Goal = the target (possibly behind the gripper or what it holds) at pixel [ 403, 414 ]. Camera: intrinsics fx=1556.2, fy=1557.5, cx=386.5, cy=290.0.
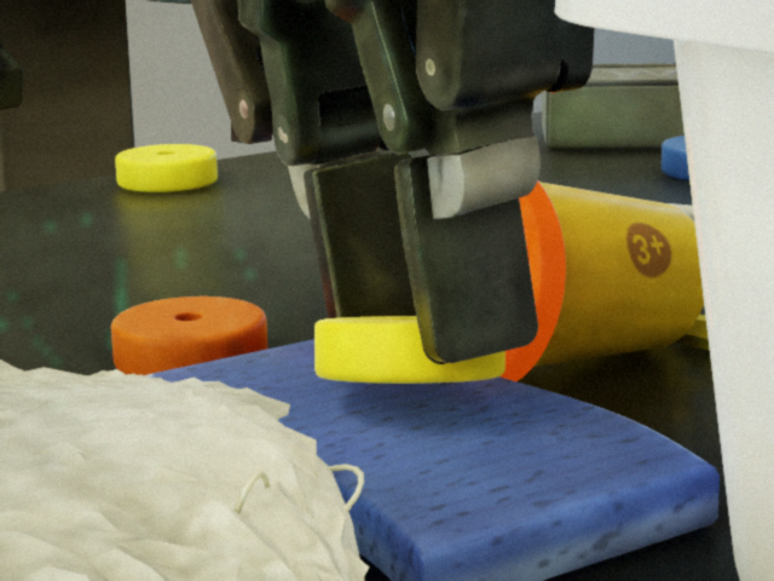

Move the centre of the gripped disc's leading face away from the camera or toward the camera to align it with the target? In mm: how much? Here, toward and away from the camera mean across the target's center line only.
Toward, 1 mm
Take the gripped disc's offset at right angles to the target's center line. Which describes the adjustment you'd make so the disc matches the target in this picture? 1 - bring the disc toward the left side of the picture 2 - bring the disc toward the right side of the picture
1
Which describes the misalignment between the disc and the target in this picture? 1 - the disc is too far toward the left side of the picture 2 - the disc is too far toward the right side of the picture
2
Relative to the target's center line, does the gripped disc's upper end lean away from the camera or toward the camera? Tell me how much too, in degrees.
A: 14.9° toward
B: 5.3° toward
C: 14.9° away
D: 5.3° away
C
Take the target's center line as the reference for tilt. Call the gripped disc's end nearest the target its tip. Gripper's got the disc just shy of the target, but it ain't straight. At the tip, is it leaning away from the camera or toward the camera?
Toward
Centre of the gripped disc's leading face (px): [409, 376]
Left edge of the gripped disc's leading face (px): [314, 376]
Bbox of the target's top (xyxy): [121, 317, 736, 559]
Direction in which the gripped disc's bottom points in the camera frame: [0.01, 1.00, 0.02]
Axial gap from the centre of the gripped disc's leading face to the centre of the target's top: 7 mm
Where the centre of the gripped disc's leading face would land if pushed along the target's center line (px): [410, 412]
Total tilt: 14.9°
